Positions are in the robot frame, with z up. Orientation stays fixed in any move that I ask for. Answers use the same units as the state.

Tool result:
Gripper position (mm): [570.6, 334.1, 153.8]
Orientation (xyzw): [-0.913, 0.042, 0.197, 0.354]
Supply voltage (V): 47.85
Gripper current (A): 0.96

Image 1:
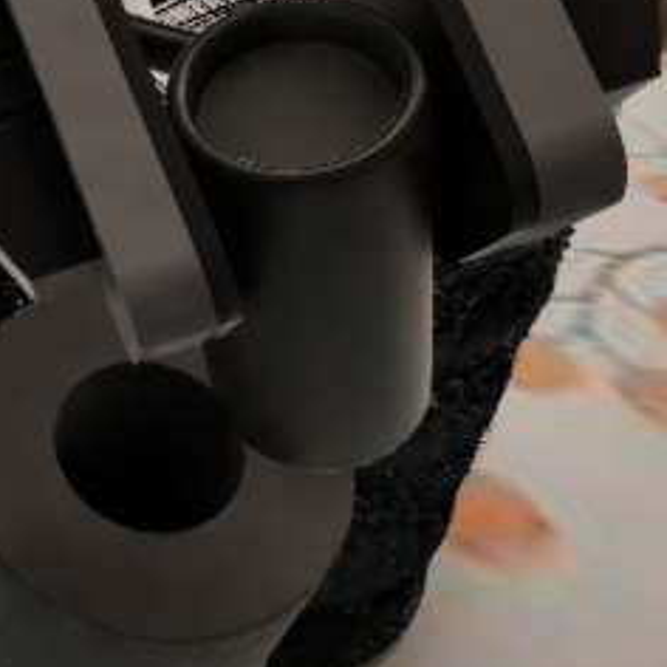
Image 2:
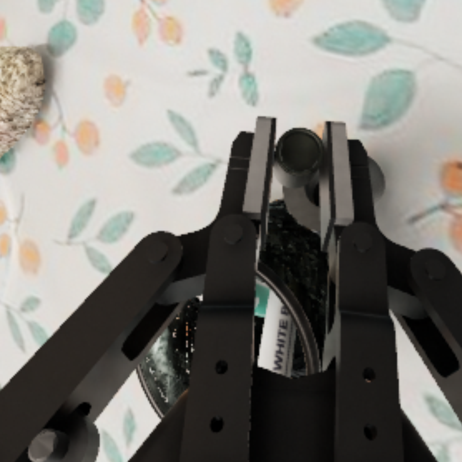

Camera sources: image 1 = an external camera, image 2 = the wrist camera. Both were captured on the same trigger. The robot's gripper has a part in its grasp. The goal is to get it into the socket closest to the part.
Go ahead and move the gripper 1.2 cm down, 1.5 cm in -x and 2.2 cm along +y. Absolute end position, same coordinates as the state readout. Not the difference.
[555.6, 356.1, 141.8]
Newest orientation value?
[-0.913, 0.042, 0.197, 0.354]
